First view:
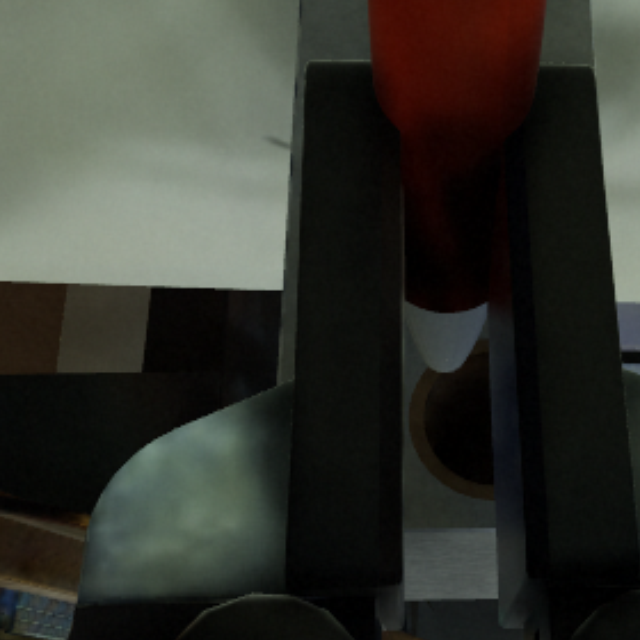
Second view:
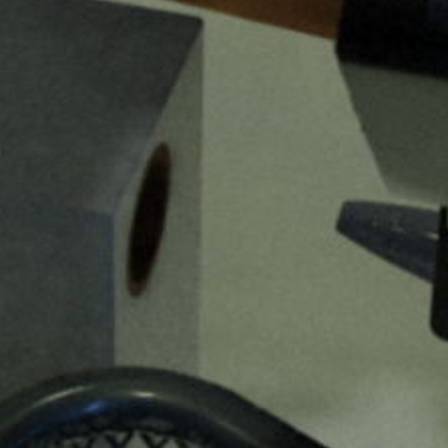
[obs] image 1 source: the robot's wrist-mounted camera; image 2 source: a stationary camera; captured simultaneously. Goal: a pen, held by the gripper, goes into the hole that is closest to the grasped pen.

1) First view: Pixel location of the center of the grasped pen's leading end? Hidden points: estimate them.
[444, 355]
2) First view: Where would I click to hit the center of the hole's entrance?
[493, 417]
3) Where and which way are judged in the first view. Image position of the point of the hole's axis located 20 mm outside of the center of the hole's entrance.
[504, 355]
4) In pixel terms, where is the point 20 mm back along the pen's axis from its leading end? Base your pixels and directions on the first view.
[447, 233]
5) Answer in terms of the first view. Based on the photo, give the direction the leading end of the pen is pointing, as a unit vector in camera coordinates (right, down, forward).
[-0.06, 0.52, 0.85]
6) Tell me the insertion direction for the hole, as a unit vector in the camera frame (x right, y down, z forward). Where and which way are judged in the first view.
[-0.06, 0.38, 0.92]
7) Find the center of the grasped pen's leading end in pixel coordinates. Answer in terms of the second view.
[339, 215]
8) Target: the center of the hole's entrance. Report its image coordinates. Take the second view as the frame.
[149, 220]
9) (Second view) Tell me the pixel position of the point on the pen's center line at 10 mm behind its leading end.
[413, 238]
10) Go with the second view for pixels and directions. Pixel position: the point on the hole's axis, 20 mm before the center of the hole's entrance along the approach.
[298, 249]
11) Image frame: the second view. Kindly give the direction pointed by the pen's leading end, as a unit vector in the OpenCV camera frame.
[-0.95, -0.31, 0.11]
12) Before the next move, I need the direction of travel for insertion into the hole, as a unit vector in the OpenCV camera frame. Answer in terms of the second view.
[-0.96, -0.19, 0.21]
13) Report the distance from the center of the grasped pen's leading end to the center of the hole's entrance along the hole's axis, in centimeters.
2.38 cm
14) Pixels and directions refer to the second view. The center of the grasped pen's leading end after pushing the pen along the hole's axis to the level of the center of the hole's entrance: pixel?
[162, 181]
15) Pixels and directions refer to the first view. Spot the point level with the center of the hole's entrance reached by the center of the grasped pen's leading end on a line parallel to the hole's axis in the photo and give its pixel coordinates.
[441, 429]
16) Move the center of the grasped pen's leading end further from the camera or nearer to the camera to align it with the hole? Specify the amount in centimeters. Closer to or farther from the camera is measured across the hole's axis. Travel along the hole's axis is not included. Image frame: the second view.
nearer, 0.37 cm
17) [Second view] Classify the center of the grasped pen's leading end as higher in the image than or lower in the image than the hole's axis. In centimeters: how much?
higher, 0.53 cm
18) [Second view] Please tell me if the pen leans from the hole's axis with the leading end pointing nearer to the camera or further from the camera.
nearer
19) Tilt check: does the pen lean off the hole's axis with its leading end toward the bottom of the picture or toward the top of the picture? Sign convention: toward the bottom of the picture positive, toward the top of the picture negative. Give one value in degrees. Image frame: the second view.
-7
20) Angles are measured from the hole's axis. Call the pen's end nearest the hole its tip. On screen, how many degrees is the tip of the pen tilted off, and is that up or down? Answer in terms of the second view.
7°, up
